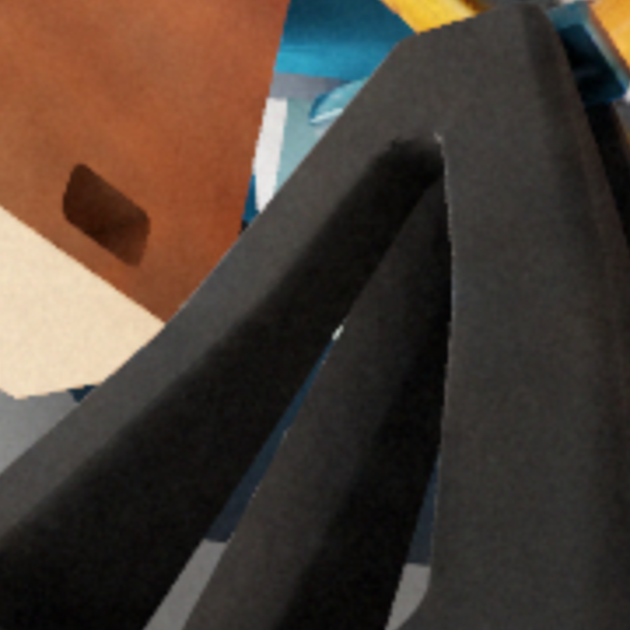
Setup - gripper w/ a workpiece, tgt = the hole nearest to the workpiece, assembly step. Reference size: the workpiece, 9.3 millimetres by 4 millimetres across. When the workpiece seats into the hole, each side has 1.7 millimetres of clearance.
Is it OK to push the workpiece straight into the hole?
No. Twist the workpiece 10 deg counterclockwise, as seen from its tail end. Then slide it straight in.
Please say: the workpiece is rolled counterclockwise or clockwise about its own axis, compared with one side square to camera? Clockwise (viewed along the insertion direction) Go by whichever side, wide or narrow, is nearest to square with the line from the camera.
Counterclockwise
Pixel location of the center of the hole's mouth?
(107, 216)
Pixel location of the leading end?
(334, 141)
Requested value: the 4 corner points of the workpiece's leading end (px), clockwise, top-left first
(311, 93), (365, 159), (356, 188), (301, 122)
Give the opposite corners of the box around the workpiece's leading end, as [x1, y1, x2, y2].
[301, 93, 365, 188]
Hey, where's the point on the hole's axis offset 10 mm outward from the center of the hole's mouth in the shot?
(173, 195)
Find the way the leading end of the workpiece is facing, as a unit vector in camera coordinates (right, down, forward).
[-0.78, 0.28, 0.56]
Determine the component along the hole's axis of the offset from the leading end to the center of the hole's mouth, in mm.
31.4 mm
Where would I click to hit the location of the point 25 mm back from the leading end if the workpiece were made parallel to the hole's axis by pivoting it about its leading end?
(569, 65)
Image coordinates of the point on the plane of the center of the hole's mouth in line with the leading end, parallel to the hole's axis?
(103, 214)
